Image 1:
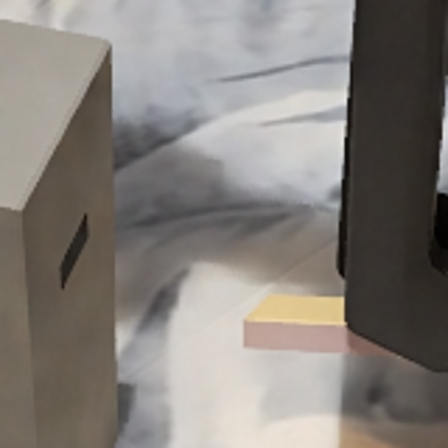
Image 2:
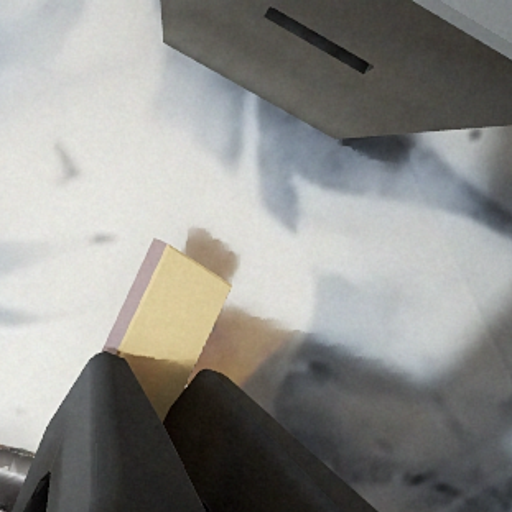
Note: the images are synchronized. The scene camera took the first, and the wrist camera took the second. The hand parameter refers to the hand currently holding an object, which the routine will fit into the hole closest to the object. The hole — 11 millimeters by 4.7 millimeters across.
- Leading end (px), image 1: [251, 320]
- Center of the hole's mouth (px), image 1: [74, 250]
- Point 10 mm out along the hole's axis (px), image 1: [152, 265]
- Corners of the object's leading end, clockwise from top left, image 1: [259, 292], [260, 322], [243, 348], [242, 317]
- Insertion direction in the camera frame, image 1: [-0.98, -0.19, 0.03]
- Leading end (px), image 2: [197, 257]
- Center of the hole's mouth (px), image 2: [319, 41]
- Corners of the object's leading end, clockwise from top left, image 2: [153, 237], [169, 243], [240, 277], [222, 270]
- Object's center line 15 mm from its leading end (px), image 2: [141, 375]
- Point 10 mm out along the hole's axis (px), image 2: [261, 146]
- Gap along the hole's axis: 22.9 mm
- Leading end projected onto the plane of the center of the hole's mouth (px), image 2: [309, 54]
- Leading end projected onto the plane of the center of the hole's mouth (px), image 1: [77, 285]

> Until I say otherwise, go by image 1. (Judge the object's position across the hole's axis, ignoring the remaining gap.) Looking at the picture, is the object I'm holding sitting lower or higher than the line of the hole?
lower

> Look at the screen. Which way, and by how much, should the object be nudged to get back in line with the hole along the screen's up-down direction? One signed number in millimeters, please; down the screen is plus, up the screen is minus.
-4.3 mm

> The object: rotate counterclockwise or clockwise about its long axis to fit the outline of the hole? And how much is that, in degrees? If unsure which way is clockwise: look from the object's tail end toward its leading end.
Counterclockwise, 24°

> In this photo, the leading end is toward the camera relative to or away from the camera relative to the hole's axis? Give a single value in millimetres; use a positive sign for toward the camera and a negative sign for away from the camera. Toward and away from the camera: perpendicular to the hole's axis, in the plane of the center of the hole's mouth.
-4.8

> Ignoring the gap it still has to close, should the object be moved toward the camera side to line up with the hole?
Yes

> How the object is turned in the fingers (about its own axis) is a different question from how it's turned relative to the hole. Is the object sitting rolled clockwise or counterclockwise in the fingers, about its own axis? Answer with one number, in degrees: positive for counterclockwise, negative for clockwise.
-9

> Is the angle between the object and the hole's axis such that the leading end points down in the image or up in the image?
Down

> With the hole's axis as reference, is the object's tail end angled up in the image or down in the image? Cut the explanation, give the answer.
Up

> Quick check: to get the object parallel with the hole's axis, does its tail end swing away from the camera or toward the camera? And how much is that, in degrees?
Away, 4°

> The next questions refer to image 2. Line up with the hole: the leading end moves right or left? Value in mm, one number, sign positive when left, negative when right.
-0.3

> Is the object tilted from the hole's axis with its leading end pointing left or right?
Left

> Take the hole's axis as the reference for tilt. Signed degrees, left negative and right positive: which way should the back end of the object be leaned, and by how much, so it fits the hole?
-4°
